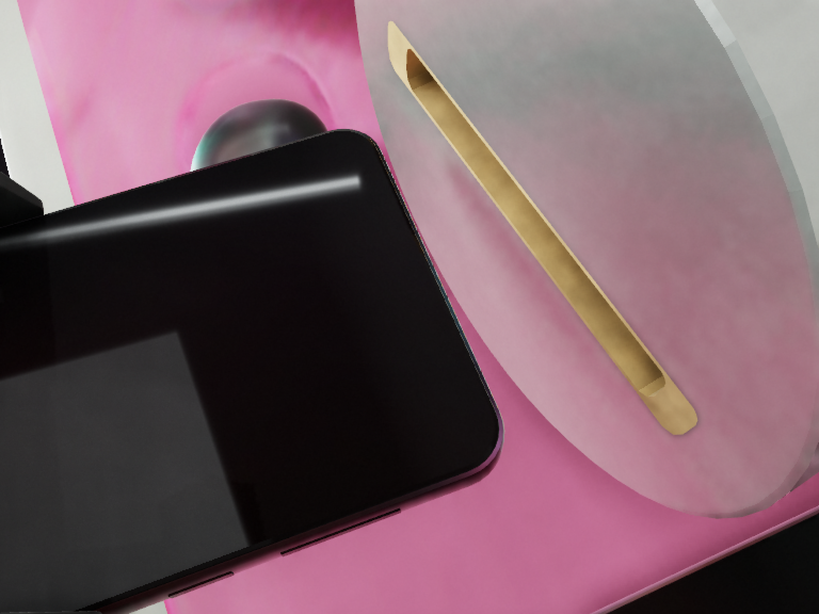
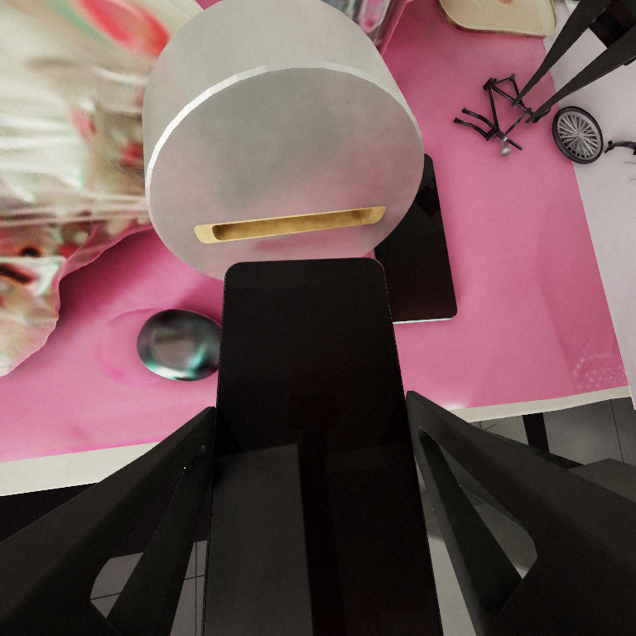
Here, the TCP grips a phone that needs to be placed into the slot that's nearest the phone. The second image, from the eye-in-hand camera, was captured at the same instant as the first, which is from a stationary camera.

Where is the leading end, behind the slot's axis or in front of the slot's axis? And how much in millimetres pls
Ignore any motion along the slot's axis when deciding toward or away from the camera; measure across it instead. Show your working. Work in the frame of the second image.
The second image: leading end at (305, 261), slot at (297, 224)
The first image: leading end at (435, 274), slot at (519, 211)
Let g be the gap along the axis, d the offset away from the second image's camera, and s the offset to the right in the second image
s ≈ -1.2 mm
In the second image it looks 18.9 mm out along the axis: 0.78 g + 0.63 d = 18.9
In the first image it looks 3.3 mm across the axis (down is positive): 0.61 d + 0.8 s = 3.3
Solving: g = 18.6 mm, d = 7.0 mm
Answer: 7.0 mm behind

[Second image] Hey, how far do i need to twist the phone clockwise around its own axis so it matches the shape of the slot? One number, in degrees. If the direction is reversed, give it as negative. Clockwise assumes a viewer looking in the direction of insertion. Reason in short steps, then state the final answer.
Across its leading end, its midline runs from (235, 264) to (373, 259)
Matched to the slot, that would run from (233, 260) to (371, 263)
So it's rolled about 7° anticlockwise
Answer: 7

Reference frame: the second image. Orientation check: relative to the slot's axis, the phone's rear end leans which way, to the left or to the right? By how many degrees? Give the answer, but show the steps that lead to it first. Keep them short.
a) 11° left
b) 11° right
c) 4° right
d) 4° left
Leading end at (305, 261)
50 mm back along its center line: (309, 356)
If it were straight, that would be at (330, 353)
The difference has a component of 21.0 px to the left
At about 2.16 px/mm, that's 21.0 / 2.16 = 9.7 mm
Its rear end leans asin(9.7 / 50) = 11° that way, so its leading end points to the right
Answer: a
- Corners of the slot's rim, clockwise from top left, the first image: (407, 43), (669, 382), (647, 402), (405, 82)
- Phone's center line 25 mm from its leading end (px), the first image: (311, 314)
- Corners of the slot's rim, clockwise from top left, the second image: (210, 225), (374, 208), (367, 223), (216, 241)
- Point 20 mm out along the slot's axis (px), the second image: (306, 256)
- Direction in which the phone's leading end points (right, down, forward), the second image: [-0.06, -0.95, 0.32]
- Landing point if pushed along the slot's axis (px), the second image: (297, 233)
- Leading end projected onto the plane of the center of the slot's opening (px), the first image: (514, 232)

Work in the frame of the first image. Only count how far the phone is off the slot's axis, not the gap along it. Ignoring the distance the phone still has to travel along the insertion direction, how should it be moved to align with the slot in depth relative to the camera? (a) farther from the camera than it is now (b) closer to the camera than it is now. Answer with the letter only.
b

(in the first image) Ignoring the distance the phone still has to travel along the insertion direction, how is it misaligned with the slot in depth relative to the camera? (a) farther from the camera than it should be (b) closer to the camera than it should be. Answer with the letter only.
a
